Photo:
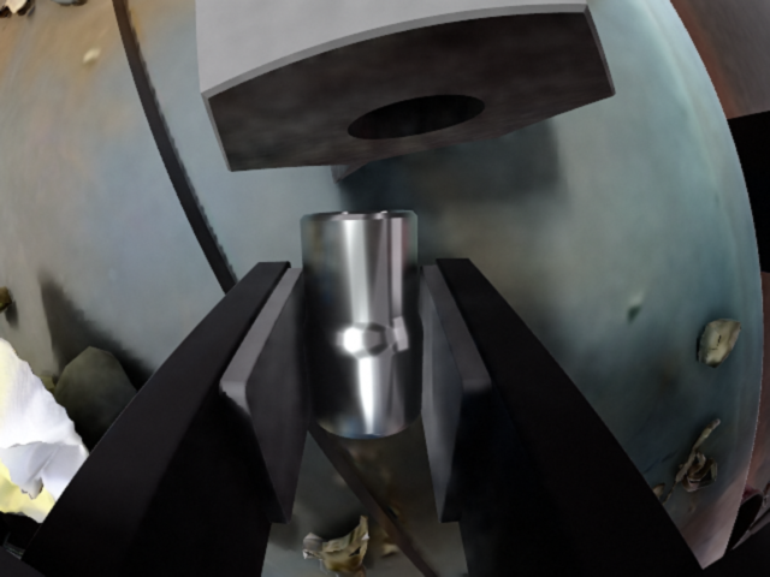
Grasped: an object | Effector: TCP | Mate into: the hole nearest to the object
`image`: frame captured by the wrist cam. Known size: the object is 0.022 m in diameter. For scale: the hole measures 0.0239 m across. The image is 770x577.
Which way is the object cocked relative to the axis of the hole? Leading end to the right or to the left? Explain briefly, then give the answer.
Leading end at (358, 212)
30 mm back along its center line: (364, 373)
If it were straight, that would be at (392, 375)
The difference has a component of 27.5 px to the left
At about 5.29 px/mm, that's 27.5 / 5.29 = 5.2 mm
Its rear end leans asin(5.2 / 30) = 10° that way, so its leading end points to the right
Final answer: right

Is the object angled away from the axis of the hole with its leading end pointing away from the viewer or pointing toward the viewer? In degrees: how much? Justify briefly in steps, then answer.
If it were straight, the object would be seen about 88° from end-on
It's seen about 92° from end-on
Its rear end leans 92 - 88 = 4° away from the viewer, so its leading end points toward the viewer
Final answer: 4° toward
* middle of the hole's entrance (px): (416, 119)
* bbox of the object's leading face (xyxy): [299, 209, 416, 215]
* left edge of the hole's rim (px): (347, 133)
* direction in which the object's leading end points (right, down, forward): [-0.02, -0.97, -0.24]

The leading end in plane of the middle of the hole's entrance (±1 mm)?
no
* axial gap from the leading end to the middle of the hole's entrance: 14.0 mm
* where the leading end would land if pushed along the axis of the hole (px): (342, 133)
